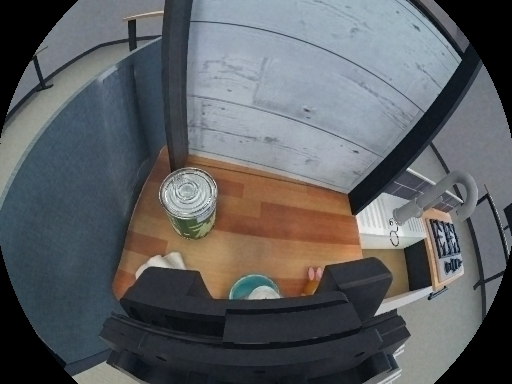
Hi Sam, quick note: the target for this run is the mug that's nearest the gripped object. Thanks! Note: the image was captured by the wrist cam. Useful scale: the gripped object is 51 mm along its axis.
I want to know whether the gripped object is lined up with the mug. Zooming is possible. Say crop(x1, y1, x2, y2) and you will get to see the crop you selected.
crop(180, 240, 310, 370)
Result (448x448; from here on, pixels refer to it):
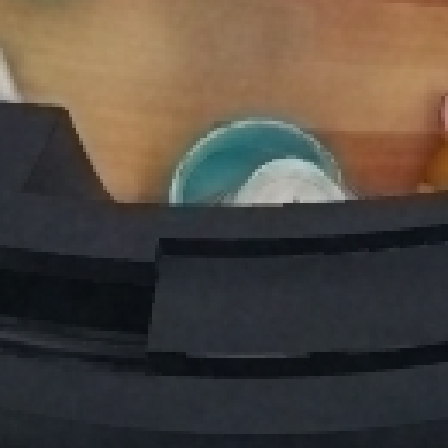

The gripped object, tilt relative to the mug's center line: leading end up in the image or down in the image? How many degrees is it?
Hard to tell from this view: somewhere between 20.0° up and 20.0° down. I'd look again from closer, or from another side.

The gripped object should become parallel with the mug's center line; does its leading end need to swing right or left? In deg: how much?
Hard to tell from this view: probably between 25.0° left and 15.0° right. A closer look or another angle would help.

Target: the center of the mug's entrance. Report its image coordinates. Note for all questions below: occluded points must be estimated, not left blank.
[261, 204]

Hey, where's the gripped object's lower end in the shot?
[288, 201]

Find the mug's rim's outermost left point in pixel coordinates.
[175, 203]

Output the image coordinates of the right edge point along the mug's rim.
[342, 202]

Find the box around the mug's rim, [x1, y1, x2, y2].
[175, 123, 342, 285]

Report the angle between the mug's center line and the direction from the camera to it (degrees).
12.9°

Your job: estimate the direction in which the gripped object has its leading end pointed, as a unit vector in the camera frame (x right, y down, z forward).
[0.04, 0.46, 0.89]

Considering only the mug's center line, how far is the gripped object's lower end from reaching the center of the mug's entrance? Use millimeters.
Unclear when looking along the axis: about 3 to 25 mm. A side view would help.

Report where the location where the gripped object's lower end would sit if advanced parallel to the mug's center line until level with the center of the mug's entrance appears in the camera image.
[284, 201]
